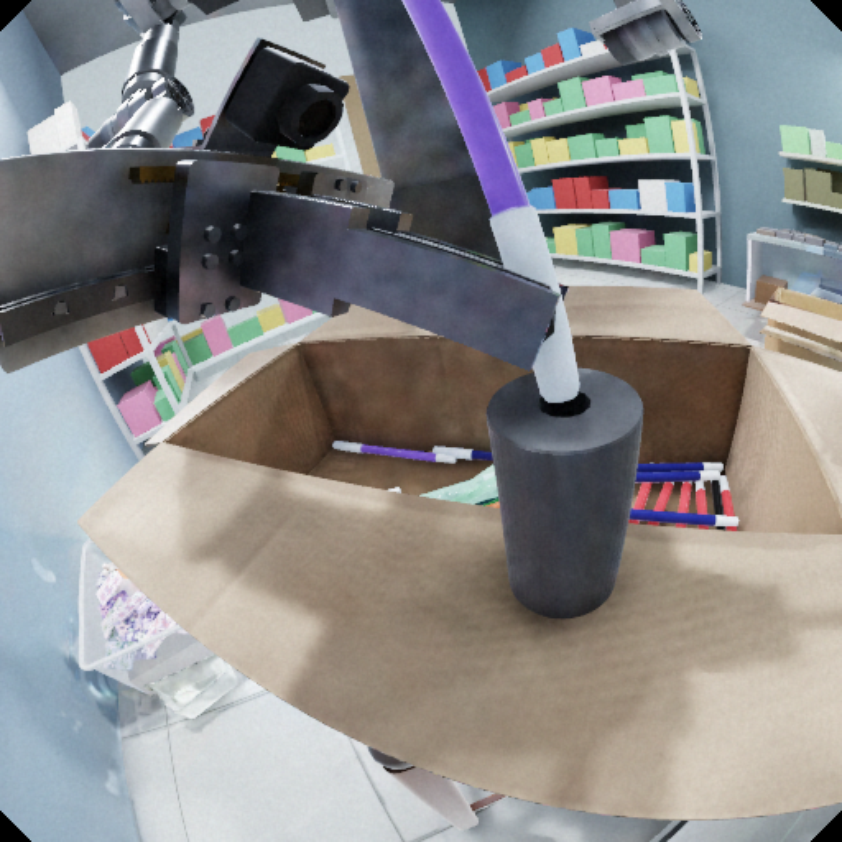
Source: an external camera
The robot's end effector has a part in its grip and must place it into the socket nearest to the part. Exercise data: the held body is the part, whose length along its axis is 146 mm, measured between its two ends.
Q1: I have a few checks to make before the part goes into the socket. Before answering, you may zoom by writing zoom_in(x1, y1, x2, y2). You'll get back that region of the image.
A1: zoom_in(480, 310, 650, 480)
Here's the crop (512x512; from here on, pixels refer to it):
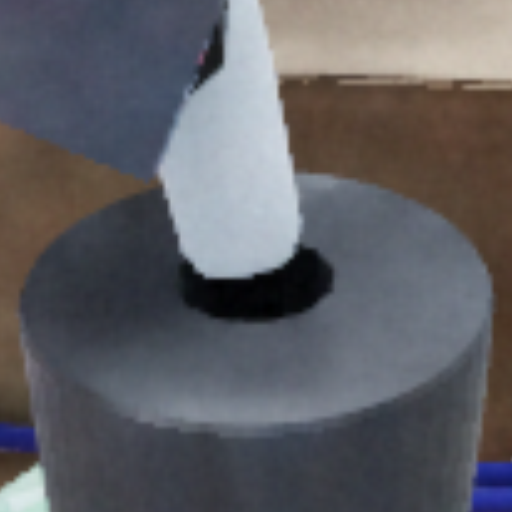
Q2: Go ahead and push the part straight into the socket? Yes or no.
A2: No. Swing the part's top 9° to the right and 12° toward the viewer, pivoting on its lower end. Then push it straight in.
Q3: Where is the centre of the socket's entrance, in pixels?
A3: [254, 277]
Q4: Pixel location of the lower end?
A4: [246, 260]
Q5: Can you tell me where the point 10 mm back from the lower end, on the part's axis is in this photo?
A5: [216, 125]
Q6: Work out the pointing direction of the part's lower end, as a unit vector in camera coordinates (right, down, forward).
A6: [0.30, 0.91, 0.27]
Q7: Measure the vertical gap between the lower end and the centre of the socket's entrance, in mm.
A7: 1.1 mm
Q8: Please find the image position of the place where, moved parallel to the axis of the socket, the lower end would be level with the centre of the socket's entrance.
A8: [247, 273]
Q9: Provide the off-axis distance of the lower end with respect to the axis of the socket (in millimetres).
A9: 0.8 mm
